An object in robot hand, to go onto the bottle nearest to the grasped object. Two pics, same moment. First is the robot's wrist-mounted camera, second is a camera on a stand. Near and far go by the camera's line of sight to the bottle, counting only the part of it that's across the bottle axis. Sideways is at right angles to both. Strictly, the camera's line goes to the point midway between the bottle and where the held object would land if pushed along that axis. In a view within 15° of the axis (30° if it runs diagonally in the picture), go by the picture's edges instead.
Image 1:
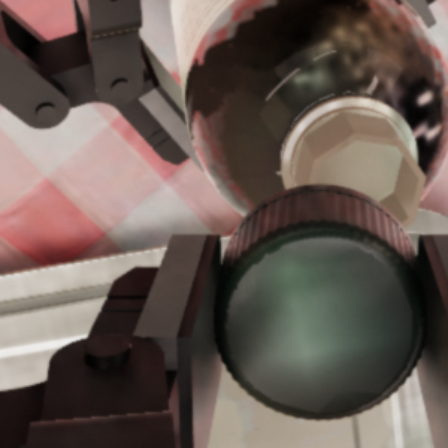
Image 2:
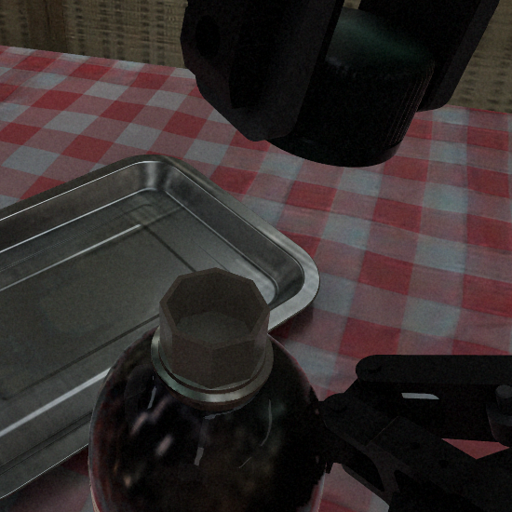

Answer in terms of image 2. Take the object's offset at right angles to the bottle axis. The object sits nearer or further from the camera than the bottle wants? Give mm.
Further, 6.2 mm.

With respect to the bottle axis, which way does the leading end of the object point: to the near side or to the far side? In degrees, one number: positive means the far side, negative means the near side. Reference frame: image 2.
-2.4

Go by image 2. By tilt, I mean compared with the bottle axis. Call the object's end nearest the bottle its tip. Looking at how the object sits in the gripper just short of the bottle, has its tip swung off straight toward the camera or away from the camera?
Its tip has swung 2.4° toward the camera.

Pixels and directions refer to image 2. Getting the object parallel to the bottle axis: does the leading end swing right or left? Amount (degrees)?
right, 9.8 degrees
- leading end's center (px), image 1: (319, 277)
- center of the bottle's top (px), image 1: (365, 191)
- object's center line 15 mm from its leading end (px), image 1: (320, 320)
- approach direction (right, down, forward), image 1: [-0.15, -0.29, 0.94]
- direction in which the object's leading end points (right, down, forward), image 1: [0.01, -0.22, 0.98]
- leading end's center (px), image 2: (317, 121)
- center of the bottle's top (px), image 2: (214, 305)
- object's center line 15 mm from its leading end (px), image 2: (344, 45)
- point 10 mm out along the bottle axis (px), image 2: (216, 273)
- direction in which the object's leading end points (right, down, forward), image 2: [-0.15, 0.79, 0.59]
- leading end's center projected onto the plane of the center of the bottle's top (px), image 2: (290, 295)
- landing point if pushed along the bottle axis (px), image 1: (280, 167)
